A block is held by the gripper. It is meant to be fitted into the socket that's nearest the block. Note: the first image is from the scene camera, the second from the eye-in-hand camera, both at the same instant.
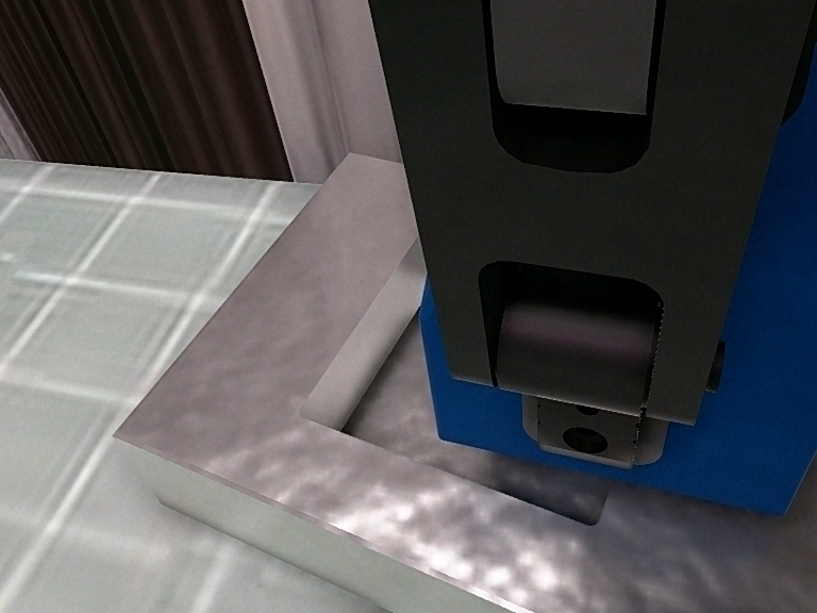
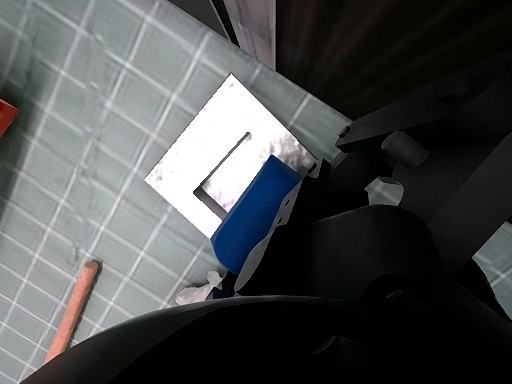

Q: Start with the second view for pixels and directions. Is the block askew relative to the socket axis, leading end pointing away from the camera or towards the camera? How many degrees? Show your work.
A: If it were straight, the block would be seen about 18° from end-on
It's seen about 18° from end-on
Its rear end leans 18 - 18 = 0°
Final answer: 0°

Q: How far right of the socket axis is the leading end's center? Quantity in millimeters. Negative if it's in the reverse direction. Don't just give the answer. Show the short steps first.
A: Leading end at (279, 213), socket at (249, 192)
Gap along the axis ≈ 5.5 mm
Pushed straight in, it lands at (279, 210)
Its miss has a component of 32.7 px right
Scale that way ≈ 1.29 px/mm
Offset = 32.7 / 1.29 = 25.3 mm
Final answer: 25.3

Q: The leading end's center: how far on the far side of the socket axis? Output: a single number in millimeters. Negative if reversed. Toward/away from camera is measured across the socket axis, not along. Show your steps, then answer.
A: The second view: leading end at (279, 213), socket at (249, 192)
The first view: leading end at (625, 345), socket at (496, 347)
Let g be the gap along the axis, d the offset away from the second view's camera, and s the offset to the right in the second view
s ≈ 25.4 mm
In the second view it looks 3.1 mm out along the axis: 0.24 g + 0.92 d - 0.3 s = 3.1
In the first view it looks -1.0 mm out along the axis: 0.63 g - 0.76 d + 0.13 s = -1.0
Solving: g = 5.5 mm, d = 10.2 mm
Final answer: 10.2

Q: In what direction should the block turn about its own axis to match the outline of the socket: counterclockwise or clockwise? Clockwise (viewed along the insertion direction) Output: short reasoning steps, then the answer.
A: Across its leading end, its midline runs from (245, 188) to (313, 237)
Matched to the socket, that would run from (249, 184) to (309, 241)
So it's rolled about 8° counterclockwise
Final answer: Clockwise

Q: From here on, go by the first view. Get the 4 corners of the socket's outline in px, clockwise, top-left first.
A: (428, 221), (684, 283), (595, 528), (295, 415)

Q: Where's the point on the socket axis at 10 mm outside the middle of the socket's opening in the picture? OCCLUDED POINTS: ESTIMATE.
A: (495, 317)

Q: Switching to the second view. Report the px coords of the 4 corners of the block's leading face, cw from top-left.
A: (271, 153), (341, 205), (287, 266), (222, 220)

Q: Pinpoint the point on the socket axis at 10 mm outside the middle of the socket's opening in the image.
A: (248, 195)

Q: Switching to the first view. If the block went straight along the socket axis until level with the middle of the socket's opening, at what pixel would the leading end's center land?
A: (623, 362)
